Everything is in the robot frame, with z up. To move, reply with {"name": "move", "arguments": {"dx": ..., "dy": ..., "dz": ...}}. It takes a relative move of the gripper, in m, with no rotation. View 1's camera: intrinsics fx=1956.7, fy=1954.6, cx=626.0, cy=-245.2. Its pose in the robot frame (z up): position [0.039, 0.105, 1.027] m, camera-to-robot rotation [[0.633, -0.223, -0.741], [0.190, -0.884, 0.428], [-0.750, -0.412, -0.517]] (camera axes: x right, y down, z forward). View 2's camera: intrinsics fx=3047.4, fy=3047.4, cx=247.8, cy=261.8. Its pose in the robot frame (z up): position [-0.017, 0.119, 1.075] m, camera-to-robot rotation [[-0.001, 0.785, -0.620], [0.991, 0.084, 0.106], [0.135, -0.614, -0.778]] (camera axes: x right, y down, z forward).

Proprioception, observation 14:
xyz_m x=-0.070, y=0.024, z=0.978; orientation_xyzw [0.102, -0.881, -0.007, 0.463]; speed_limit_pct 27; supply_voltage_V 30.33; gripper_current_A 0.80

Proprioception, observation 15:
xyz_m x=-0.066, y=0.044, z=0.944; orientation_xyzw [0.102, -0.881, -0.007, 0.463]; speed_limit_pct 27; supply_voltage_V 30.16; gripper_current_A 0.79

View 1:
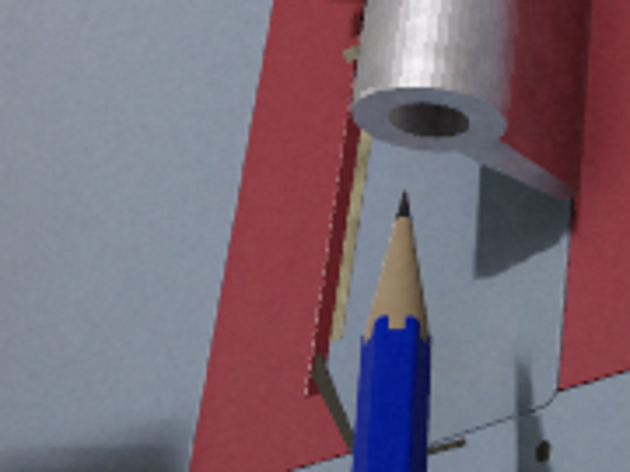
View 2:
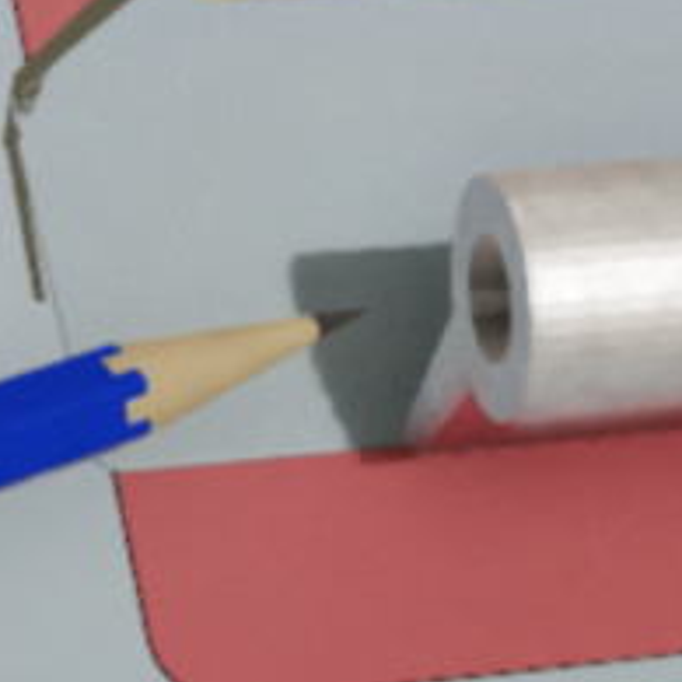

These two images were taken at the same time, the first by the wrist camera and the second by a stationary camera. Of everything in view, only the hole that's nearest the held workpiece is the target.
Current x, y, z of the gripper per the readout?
x=-0.066, y=0.044, z=0.944
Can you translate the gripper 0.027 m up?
{"name": "move", "arguments": {"dx": 0.000, "dy": 0.000, "dz": 0.027}}
